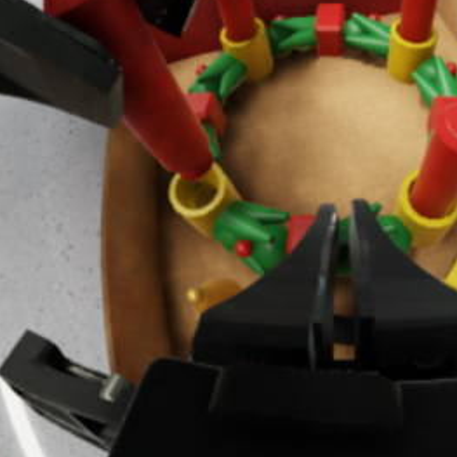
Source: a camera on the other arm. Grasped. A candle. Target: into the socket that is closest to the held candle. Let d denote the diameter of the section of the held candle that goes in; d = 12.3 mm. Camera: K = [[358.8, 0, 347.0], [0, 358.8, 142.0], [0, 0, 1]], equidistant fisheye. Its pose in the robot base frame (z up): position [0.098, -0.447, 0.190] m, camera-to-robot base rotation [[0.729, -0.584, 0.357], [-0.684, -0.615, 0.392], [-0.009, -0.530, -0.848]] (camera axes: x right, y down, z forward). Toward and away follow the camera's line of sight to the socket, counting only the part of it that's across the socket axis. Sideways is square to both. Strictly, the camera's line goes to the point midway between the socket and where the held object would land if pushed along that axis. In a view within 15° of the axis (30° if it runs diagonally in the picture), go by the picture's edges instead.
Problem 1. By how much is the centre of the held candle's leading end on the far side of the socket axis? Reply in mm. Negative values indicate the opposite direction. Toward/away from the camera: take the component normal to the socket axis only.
-10.4

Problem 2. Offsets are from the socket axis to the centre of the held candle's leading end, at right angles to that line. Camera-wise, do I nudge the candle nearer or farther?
farther
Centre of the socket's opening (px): [196, 187]
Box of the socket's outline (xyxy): [175, 165, 219, 209]

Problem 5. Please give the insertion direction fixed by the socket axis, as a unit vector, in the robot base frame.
[0.00, 0.00, -1.00]
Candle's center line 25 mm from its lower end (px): [162, 118]

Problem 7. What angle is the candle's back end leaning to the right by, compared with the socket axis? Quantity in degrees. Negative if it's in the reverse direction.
-1

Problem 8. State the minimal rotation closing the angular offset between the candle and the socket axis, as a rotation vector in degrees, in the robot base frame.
[-1, 1, 0]
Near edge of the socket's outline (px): [209, 203]

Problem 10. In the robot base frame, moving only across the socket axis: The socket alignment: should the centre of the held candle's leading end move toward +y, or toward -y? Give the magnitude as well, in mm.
10.1 mm +y
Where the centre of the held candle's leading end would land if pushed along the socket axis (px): [221, 197]
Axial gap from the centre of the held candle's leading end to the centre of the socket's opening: 24.7 mm
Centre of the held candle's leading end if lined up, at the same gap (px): [169, 154]
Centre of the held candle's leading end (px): [196, 164]
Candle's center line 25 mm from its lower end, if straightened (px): [163, 117]

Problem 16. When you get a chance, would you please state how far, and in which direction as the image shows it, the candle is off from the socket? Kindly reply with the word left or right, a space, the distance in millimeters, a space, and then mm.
right 4.8 mm

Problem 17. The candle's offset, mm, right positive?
4.8 mm
